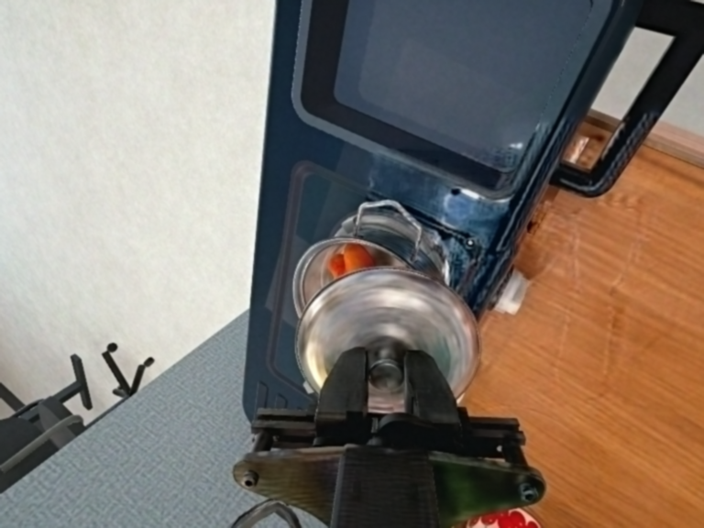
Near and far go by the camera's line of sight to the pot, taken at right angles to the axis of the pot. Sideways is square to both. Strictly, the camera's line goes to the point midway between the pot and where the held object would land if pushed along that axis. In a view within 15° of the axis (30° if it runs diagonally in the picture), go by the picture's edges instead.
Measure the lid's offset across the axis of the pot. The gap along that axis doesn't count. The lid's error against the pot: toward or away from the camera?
Toward
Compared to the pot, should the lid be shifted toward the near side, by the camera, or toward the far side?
Toward the far side, 13.8 mm.
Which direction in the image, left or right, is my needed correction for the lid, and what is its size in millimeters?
Left, 21.8 mm
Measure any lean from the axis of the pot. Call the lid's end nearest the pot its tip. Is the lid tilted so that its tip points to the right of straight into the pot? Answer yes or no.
no
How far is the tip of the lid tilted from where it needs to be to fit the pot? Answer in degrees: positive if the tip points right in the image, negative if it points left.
-17°
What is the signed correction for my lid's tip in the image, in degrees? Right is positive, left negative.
17°
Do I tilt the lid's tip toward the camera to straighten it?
Yes.
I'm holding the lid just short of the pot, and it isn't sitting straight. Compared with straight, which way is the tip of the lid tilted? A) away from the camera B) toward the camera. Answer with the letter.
A
